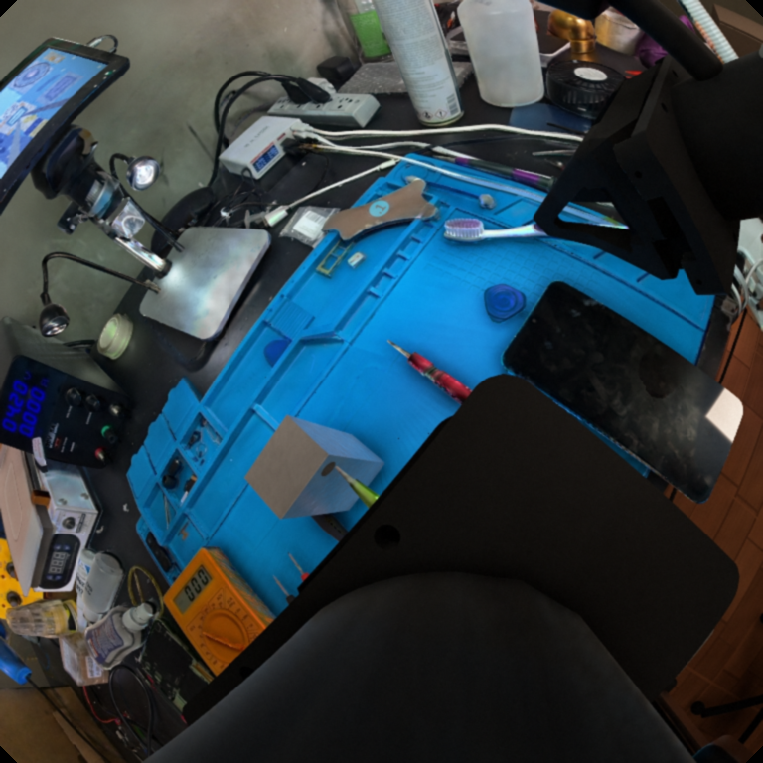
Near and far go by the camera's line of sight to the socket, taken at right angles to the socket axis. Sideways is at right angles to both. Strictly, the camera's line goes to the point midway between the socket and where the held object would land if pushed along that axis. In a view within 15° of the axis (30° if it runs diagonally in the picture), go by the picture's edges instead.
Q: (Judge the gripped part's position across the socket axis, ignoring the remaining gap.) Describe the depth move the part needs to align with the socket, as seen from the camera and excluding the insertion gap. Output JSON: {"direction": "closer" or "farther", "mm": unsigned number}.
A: {"direction": "farther", "mm": 3}
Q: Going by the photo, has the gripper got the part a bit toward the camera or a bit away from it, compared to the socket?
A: A bit toward the camera, 3 mm.
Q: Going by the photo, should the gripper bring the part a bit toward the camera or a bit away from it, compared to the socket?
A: A bit away from the camera, 3 mm.
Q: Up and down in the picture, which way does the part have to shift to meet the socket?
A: Down
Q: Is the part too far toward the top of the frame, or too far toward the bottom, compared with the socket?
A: Too far toward the top
